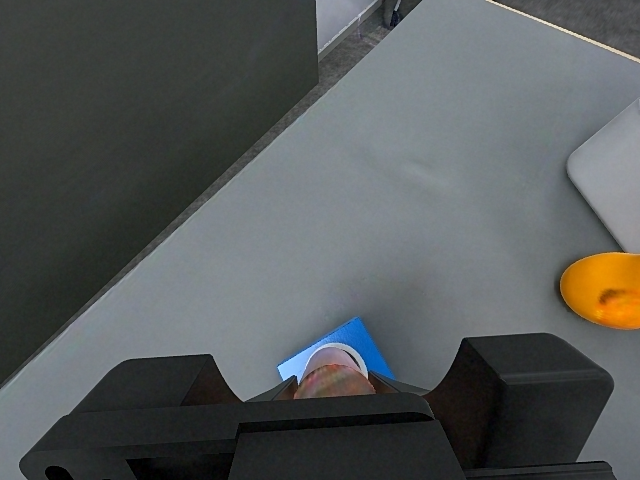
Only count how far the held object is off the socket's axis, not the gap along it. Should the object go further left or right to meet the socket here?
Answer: right
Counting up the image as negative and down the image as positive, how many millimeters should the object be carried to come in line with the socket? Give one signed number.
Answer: +2 mm
